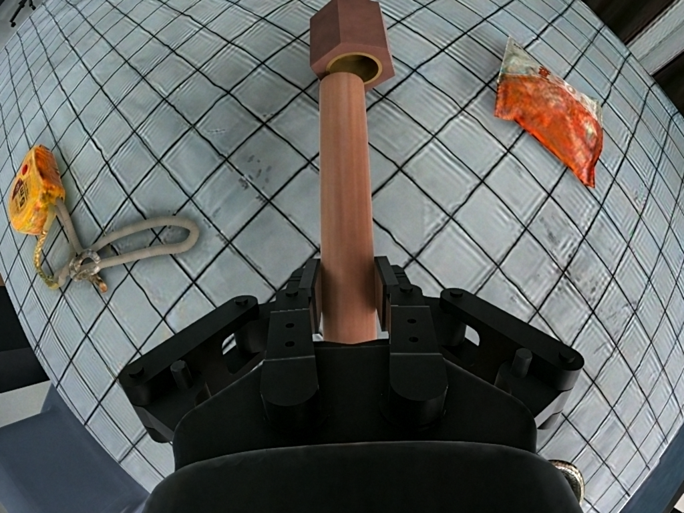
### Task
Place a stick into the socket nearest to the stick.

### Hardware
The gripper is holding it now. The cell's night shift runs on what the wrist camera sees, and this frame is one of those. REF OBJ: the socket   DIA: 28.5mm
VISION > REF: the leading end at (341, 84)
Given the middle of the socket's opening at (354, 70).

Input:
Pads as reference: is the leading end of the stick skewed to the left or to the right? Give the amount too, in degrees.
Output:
0°

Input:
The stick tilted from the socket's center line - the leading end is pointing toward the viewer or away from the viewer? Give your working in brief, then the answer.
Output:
Leading end at (341, 84)
50 mm back along its center line: (344, 157)
If it were straight, that would be at (346, 158)
The difference has a component of 1.2 px toward the viewer
At about 0.74 px/mm, that's 1.2 / 0.74 = 1.6 mm
Its back end leans asin(1.6 / 50) = 2° that way, so its leading end points away from the viewer
=> away

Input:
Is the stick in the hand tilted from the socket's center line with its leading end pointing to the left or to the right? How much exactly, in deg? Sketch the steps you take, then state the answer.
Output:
Leading end at (341, 84)
50 mm back along its center line: (344, 157)
If it were straight, that would be at (346, 158)
The difference has a component of 2.1 px to the left
At about 1.88 px/mm, that's 2.1 / 1.88 = 1.1 mm
Its back end leans asin(1.1 / 50) = 1° that way, so its leading end points to the right
=> right, 1°

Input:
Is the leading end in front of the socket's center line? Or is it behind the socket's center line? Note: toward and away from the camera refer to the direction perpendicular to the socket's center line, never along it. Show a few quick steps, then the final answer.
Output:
Leading end at (341, 84), socket at (354, 70)
Gap along the axis ≈ 5.0 mm
Pushed straight in, it lands at (341, 78)
Its miss has a component of 7.1 px away from the viewer
Scale that way ≈ 1.0 px/mm
Offset = 7.1 / 1.0 = 7.1 mm
=> behind
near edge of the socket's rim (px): (353, 54)
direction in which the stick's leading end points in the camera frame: [-0.03, -0.99, 0.12]
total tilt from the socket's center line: 2°
